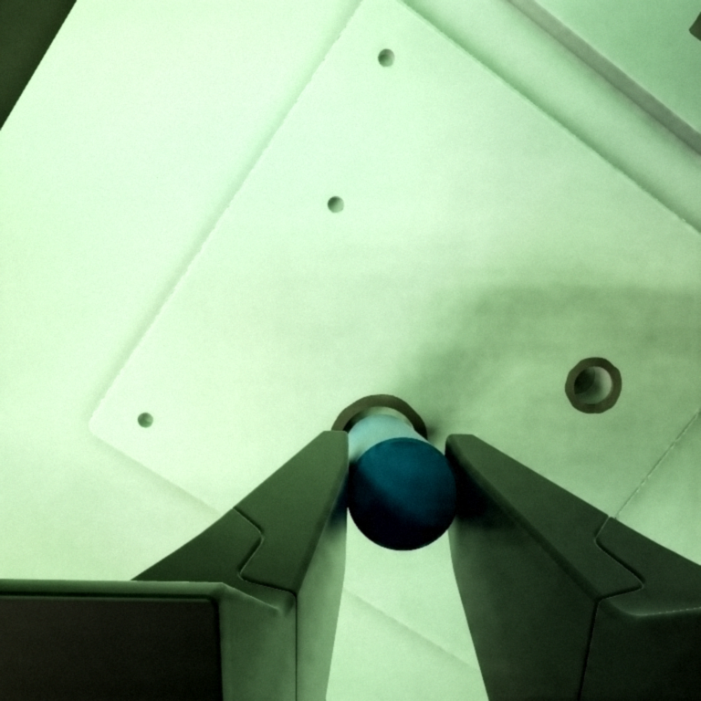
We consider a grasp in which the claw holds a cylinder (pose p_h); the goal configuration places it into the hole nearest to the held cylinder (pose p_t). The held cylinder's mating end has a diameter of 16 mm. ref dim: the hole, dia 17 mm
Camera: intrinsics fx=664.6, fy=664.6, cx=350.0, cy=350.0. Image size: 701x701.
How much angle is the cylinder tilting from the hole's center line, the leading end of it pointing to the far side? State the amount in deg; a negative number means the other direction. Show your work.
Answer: If it were straight, the cylinder would be seen about 20° from end-on
It's seen about 8° from end-on
Its rear end leans 20 - 8 = 12° to the near side, so its leading end points to the far side
=> +12
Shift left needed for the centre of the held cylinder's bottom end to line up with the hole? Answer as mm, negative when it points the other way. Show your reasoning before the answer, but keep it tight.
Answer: Leading end at (381, 451), hole at (378, 444)
Gap along the axis ≈ 4.2 mm
Pushed straight in, it lands at (379, 444)
Its miss has a component of 0.9 px right
Scale that way ≈ 4.53 px/mm
Offset = 0.9 / 4.53 = 0.2 mm
=> +0.2
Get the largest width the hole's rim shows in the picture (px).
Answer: 77
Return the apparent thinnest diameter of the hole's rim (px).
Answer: 73
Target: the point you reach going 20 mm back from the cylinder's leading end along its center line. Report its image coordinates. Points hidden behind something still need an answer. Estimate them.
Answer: (387, 464)
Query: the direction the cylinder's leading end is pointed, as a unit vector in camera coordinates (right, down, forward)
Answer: [-0.02, 0.03, 1.00]
